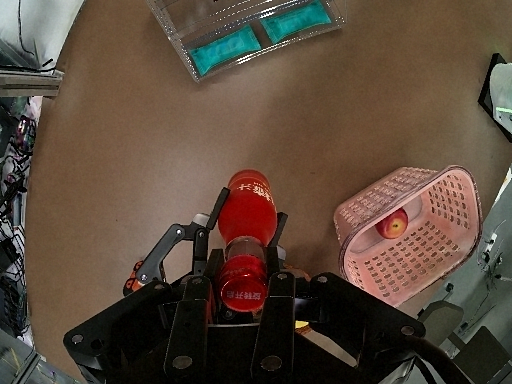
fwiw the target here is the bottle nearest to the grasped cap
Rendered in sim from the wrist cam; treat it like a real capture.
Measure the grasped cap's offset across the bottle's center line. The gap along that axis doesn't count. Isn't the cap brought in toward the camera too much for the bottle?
Yes
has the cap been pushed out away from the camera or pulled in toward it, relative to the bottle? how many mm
pulled in toward the camera, 1.7 mm
